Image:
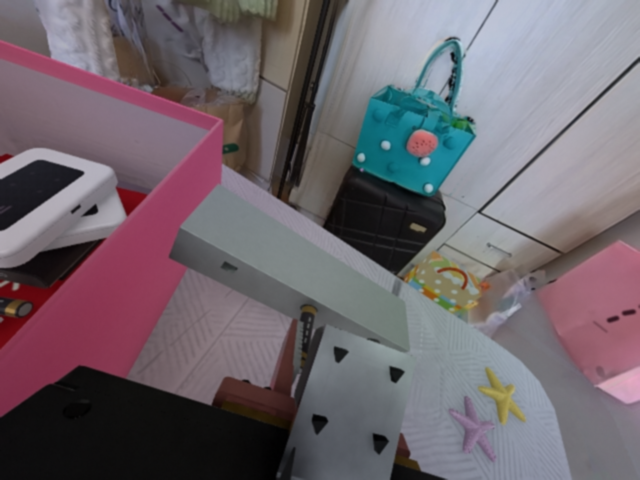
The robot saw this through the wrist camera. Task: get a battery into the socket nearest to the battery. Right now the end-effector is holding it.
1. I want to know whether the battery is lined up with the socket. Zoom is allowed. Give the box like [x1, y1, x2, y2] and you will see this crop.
[240, 260, 340, 360]
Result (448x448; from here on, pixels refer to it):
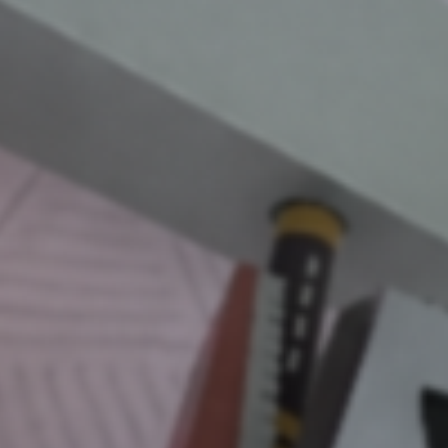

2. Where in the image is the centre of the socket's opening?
(308, 220)

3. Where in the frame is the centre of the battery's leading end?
(311, 218)

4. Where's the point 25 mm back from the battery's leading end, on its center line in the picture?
(280, 362)

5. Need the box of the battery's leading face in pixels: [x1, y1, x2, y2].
[280, 198, 342, 237]

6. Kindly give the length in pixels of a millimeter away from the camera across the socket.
2.9

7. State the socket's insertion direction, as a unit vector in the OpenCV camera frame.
[0.16, -0.69, 0.70]

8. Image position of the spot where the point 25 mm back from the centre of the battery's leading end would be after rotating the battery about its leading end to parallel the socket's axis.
(278, 370)

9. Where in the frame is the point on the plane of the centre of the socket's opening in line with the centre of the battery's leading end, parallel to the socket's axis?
(314, 206)

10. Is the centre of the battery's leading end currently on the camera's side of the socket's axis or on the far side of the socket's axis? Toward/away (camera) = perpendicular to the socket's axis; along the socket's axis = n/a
camera's side

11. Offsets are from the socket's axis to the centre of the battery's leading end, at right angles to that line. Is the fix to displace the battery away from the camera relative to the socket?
Yes
